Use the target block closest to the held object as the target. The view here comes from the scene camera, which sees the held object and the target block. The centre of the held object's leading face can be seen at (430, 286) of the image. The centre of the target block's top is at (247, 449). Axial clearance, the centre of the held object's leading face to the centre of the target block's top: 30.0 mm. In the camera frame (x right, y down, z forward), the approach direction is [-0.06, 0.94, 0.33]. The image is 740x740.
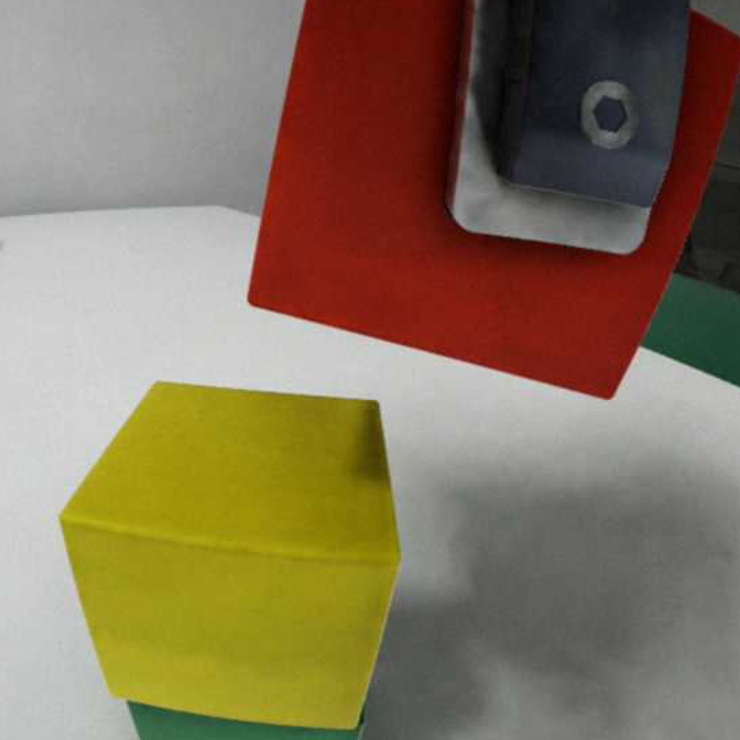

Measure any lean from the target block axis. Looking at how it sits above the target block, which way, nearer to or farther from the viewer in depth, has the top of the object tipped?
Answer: Toward the viewer

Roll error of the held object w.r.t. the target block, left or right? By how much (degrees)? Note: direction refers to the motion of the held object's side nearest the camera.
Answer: 4.7 degrees left

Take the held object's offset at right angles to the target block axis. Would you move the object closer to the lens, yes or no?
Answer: Yes

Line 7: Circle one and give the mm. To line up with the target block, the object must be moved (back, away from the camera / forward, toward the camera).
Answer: Forward, toward the camera, 6.1 mm

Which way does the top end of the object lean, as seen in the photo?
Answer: Right

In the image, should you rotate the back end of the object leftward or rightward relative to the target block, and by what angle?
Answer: Leftward, 8.8°

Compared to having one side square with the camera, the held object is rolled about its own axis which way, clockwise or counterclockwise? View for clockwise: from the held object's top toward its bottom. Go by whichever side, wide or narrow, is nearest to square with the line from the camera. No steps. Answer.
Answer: Counterclockwise
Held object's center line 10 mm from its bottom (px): (448, 228)
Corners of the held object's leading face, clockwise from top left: (306, 212), (532, 275), (612, 405), (243, 307)
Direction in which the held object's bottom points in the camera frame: [-0.20, 0.86, 0.46]
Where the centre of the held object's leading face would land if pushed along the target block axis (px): (405, 446)
